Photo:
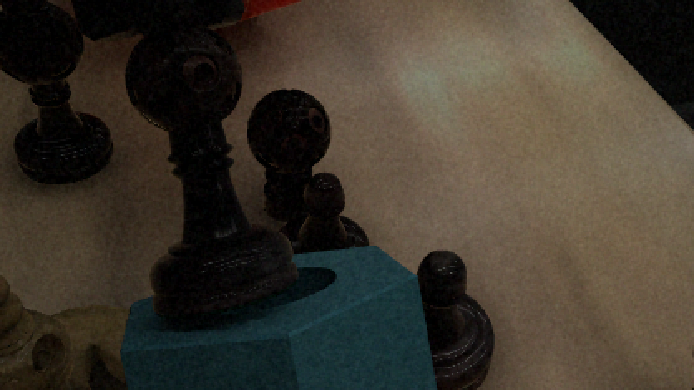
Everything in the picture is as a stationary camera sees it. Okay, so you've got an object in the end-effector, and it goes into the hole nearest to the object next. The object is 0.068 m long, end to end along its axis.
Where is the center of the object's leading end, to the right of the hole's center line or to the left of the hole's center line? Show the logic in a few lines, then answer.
Leading end at [228, 294], hole at [267, 289]
Gap along the axis ≈ 2.7 mm
Pushed straight in, it lands at [231, 308]
Its miss has a component of 39.2 px to the left
Scale that way ≈ 5.07 px/mm
Offset = 39.2 / 5.07 = 7.7 mm
=> Left
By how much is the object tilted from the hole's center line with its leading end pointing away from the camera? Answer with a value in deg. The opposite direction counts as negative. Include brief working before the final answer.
If it were straight, the object would be seen about 76° from end-on
It's seen about 77° from end-on
Its back end leans 77 - 76 = 1° further from the camera, so its leading end points nearer to the camera
=> -1
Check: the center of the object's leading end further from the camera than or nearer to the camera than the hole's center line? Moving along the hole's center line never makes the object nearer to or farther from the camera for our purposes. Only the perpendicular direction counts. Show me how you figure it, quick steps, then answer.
Leading end at [228, 294], hole at [267, 289]
Gap along the axis ≈ 2.7 mm
Pushed straight in, it lands at [231, 308]
Its miss has a component of 10.1 px nearer to the camera
Scale that way ≈ 1.26 px/mm
Offset = 10.1 / 1.26 = 8.0 mm
=> Nearer
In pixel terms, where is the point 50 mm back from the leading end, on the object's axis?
[176, 44]
